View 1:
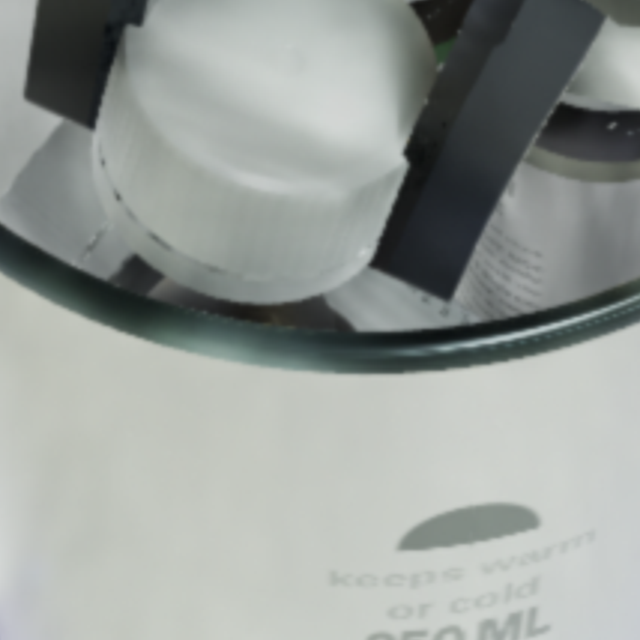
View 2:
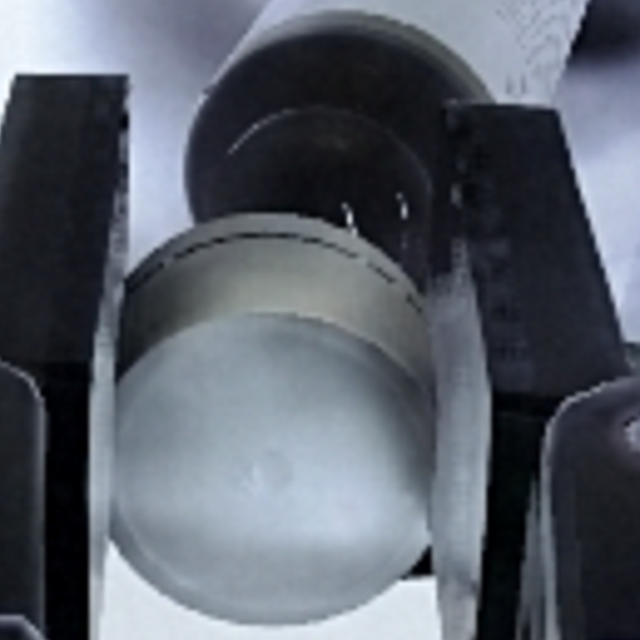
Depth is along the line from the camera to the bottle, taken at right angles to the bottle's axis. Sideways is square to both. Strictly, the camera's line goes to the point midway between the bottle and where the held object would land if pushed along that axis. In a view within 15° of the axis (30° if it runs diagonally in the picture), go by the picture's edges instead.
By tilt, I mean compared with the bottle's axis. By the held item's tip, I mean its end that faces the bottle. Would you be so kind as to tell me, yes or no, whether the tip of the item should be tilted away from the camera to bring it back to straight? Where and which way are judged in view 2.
No
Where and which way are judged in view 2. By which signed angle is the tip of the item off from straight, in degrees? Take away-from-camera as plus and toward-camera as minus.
+6°
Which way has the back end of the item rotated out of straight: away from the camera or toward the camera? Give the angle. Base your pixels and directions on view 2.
Toward the camera, 6°
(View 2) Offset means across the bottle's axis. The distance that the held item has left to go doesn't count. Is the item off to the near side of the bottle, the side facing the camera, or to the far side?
near
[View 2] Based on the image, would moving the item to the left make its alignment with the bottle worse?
No
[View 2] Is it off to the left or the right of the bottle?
right
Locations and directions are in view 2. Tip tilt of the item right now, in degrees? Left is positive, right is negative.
+12°
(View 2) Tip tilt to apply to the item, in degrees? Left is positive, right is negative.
-12°
